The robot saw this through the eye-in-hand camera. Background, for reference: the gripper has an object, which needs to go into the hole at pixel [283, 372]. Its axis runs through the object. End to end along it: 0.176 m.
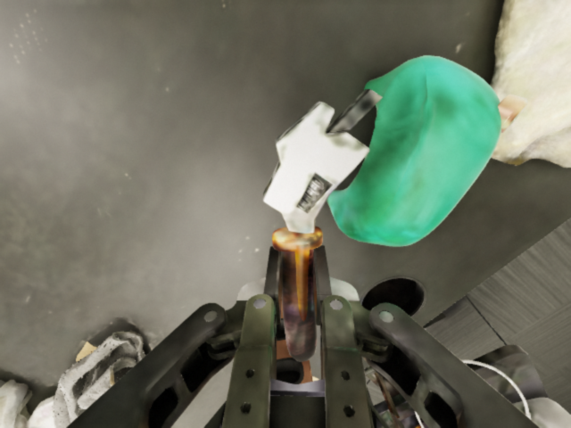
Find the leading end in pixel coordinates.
(302, 356)
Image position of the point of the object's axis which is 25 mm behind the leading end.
(301, 334)
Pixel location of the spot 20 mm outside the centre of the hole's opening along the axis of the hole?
(279, 355)
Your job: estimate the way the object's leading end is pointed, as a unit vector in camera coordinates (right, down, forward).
[0.05, 0.89, 0.46]
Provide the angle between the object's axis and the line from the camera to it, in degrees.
32
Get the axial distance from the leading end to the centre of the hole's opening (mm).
2.3
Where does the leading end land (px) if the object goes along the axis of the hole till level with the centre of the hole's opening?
(302, 358)
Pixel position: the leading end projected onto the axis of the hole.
(283, 370)
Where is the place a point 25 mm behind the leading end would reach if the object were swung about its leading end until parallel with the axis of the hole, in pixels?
(297, 333)
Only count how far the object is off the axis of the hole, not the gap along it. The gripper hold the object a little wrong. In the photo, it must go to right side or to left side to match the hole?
Left side
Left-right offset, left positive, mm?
-15.8 mm
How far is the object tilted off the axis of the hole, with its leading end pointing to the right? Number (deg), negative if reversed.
-6
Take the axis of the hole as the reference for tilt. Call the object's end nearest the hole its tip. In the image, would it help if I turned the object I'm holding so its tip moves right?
Yes
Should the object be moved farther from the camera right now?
No
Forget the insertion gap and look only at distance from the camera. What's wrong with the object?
Too far from the camera.
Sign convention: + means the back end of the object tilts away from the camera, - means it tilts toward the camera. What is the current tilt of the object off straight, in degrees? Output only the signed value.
-2
